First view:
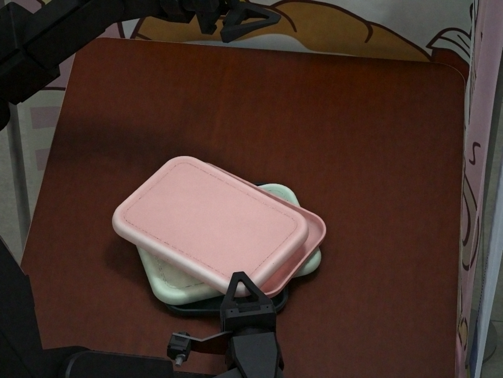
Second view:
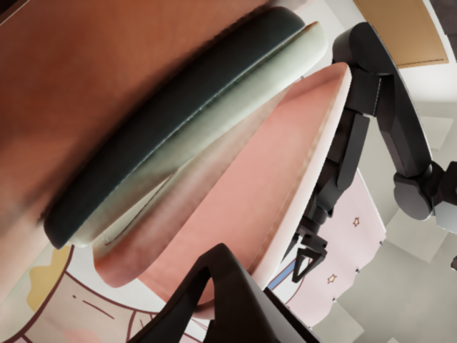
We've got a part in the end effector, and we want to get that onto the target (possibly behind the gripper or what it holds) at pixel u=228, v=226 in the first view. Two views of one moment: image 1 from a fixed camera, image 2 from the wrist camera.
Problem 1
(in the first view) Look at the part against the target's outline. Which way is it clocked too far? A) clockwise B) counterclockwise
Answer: A

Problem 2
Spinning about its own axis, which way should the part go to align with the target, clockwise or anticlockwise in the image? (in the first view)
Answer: It should go anticlockwise.

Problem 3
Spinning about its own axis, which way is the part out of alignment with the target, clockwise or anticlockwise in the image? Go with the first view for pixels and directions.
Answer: It's out clockwise.

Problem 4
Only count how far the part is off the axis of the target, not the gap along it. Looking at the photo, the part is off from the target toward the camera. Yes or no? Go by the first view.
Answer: Yes

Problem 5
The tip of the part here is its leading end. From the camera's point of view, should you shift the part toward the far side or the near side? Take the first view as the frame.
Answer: The far side

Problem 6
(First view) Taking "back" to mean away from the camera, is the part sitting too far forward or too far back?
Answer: too far forward

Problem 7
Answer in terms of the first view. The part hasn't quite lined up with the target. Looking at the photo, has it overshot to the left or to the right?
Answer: It has overshot to the left.

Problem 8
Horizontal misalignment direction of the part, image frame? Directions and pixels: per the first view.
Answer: left
